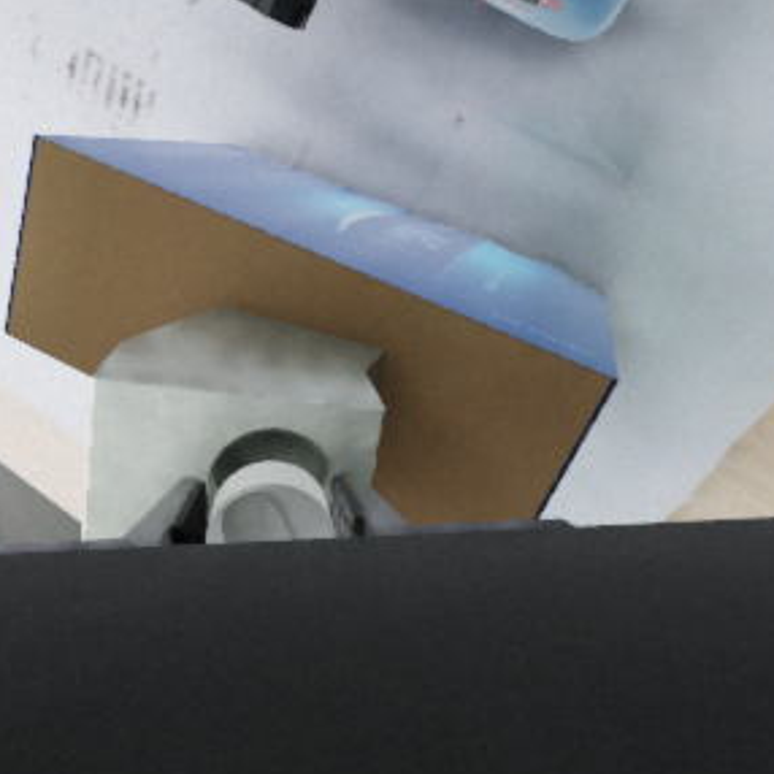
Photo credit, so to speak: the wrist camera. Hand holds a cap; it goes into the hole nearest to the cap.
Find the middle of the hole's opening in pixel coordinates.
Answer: [271, 488]
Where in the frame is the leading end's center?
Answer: [270, 515]
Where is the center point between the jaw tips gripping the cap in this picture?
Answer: [270, 523]
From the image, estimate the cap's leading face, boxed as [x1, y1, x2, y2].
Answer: [212, 461, 327, 566]
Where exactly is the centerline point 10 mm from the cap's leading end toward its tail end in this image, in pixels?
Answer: [270, 533]
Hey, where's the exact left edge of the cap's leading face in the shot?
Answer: [212, 518]
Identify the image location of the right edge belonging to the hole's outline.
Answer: [335, 484]
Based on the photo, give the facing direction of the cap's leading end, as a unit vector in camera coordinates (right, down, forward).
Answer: [-0.10, -0.23, 0.97]
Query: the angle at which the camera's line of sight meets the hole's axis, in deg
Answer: 27°
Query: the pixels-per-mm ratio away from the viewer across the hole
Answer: 3.3
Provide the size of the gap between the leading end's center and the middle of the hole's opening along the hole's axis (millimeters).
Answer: 2 mm
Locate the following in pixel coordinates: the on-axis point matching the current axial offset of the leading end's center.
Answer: [271, 491]
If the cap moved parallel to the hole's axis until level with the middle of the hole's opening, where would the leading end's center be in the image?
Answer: [270, 512]
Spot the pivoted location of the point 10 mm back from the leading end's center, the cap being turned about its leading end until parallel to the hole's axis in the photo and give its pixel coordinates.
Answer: [271, 534]
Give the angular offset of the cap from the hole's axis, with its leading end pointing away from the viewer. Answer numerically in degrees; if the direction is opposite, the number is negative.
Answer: 2
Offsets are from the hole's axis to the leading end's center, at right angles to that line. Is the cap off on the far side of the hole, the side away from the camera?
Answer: Yes
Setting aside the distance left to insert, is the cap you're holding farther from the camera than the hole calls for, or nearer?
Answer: Farther
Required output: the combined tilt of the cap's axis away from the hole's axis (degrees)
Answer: 2°
